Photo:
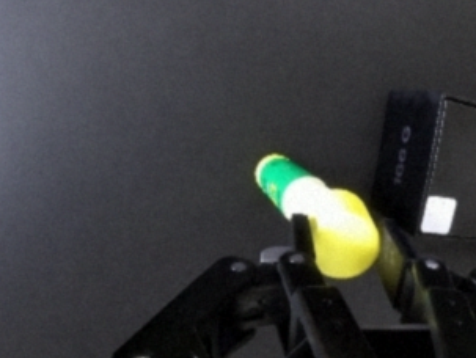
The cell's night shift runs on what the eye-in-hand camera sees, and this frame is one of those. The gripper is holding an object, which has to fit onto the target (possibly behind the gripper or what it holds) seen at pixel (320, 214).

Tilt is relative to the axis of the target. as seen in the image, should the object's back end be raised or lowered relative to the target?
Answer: it should be raised.
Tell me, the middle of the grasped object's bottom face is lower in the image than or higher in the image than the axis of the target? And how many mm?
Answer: higher, 3.0 mm
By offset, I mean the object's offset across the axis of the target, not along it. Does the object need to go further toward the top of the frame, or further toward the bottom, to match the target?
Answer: Further toward the bottom
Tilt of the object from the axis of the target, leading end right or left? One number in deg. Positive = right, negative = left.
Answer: +12
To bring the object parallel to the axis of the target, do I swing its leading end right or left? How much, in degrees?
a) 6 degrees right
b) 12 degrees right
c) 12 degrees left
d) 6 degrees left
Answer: c
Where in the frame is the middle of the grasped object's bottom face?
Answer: [335, 219]
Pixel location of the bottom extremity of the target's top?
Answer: [319, 236]
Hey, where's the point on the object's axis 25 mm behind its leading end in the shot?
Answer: [343, 243]
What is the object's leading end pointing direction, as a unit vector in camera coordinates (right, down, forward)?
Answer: [0.03, -0.49, 0.87]
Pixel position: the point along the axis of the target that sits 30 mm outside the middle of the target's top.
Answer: [341, 233]
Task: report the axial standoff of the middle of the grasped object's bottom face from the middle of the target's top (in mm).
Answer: 19.3 mm
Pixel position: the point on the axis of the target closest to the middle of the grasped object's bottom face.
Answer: [333, 225]
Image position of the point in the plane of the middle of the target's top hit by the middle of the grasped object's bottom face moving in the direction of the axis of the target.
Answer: [322, 208]
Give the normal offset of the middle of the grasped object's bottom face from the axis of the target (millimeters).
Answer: 3.1 mm
